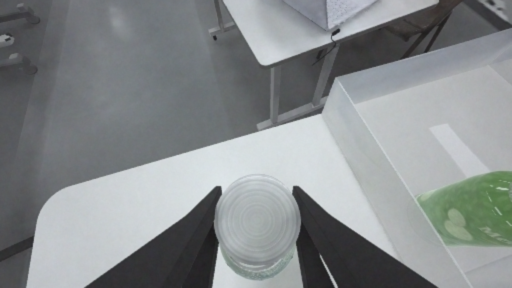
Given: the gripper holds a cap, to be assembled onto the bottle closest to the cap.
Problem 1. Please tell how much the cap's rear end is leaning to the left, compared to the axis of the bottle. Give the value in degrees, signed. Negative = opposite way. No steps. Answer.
-2
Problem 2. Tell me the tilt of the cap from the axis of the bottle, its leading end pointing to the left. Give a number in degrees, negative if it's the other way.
2
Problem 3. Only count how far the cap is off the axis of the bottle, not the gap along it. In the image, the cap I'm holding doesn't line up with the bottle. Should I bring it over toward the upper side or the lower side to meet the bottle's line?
lower
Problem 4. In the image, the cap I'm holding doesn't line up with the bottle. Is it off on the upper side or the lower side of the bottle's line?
upper
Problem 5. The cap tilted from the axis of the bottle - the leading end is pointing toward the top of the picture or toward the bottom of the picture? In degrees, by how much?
22° up
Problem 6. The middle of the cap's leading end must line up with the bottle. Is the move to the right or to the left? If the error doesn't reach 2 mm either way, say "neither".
left
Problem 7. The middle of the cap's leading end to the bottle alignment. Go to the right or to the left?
left
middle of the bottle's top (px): [254, 231]
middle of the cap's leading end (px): [257, 213]
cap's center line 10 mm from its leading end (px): [257, 219]
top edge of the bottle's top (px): [254, 199]
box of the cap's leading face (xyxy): [218, 173, 297, 254]
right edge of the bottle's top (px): [285, 231]
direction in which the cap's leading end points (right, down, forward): [0.03, 0.08, 1.00]
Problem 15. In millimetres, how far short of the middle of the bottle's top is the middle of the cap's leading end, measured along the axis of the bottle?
Hard to tell when looking along the axis: roughly 11 to 24 mm. A side view would settle it.
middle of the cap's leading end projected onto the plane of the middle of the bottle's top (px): [258, 217]
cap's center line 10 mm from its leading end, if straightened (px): [256, 210]
